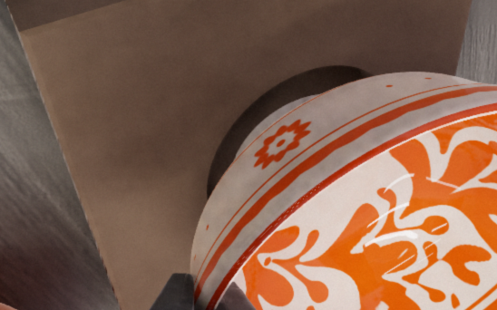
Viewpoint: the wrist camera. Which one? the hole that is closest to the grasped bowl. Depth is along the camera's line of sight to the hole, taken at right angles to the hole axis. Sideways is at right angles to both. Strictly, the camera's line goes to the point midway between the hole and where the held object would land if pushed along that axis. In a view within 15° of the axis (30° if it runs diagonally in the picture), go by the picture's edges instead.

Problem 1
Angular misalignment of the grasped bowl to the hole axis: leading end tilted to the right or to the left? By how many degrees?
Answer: 4° right

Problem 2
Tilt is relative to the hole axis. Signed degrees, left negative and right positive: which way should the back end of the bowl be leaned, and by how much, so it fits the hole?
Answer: +4°

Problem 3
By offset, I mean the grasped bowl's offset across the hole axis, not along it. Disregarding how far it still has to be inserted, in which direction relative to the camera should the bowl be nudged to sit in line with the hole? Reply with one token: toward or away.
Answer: away
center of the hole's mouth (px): [303, 164]
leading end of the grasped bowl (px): [300, 160]
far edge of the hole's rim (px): [345, 209]
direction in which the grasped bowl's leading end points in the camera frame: [-0.33, -0.65, 0.68]
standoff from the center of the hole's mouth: 3.6 mm
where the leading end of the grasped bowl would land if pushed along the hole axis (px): [294, 154]
